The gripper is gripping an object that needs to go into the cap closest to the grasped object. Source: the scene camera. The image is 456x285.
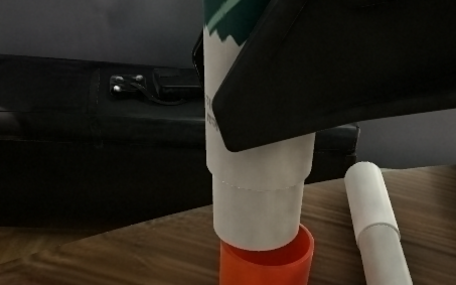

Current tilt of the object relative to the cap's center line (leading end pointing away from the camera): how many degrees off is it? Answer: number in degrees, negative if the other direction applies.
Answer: 1
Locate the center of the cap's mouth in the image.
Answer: (268, 238)
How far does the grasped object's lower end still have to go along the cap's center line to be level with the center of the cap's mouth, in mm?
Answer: 5.3 mm
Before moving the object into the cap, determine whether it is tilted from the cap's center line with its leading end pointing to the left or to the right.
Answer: right
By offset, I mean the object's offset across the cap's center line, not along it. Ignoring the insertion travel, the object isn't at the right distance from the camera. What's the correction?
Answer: Move it farther from the camera.
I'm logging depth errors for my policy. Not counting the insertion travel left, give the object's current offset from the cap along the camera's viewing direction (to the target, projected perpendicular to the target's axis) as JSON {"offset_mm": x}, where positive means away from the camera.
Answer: {"offset_mm": -0.9}
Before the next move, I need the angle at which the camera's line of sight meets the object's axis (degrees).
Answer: 54°
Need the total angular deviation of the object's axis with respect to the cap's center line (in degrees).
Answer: 2°
